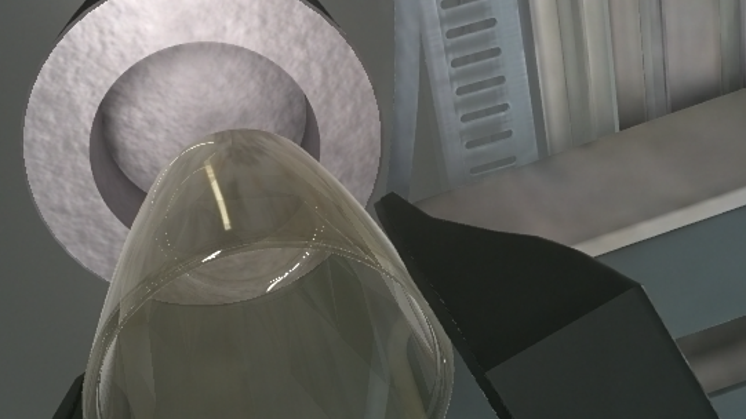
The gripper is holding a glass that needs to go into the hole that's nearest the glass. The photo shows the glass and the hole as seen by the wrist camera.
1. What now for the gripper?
Shift the glass 9 mm to the left and 14 mm toward the viewer. Then push it straight in.
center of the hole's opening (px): [206, 153]
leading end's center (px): [240, 212]
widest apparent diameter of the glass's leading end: 184 px
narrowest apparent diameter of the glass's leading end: 162 px
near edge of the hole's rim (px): [196, 41]
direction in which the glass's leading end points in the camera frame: [-0.12, -0.36, 0.92]
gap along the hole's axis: 14 mm
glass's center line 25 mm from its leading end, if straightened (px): [245, 255]
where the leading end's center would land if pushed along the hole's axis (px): [237, 192]
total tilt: 2 degrees
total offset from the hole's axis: 16 mm
